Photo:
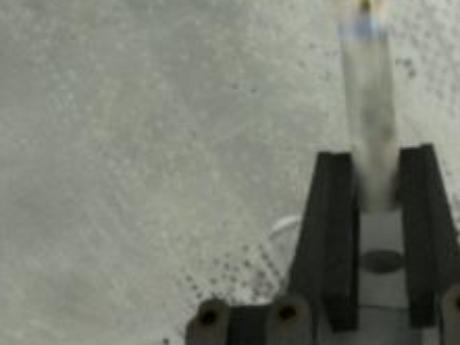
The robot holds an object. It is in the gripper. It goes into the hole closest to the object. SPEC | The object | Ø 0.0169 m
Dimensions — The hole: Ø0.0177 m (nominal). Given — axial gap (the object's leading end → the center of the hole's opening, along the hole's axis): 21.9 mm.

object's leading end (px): (380, 204)
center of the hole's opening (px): (382, 260)
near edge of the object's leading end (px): (380, 215)
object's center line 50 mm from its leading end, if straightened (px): (378, 62)
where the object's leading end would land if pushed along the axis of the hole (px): (381, 259)
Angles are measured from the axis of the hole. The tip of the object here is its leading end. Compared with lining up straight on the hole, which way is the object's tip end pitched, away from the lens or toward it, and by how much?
Away from the lens, 4°
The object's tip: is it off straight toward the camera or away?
Away, by 4°.
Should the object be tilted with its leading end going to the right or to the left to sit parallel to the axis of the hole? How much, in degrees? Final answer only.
left, 4°
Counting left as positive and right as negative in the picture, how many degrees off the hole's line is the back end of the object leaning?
4°
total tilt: 6°
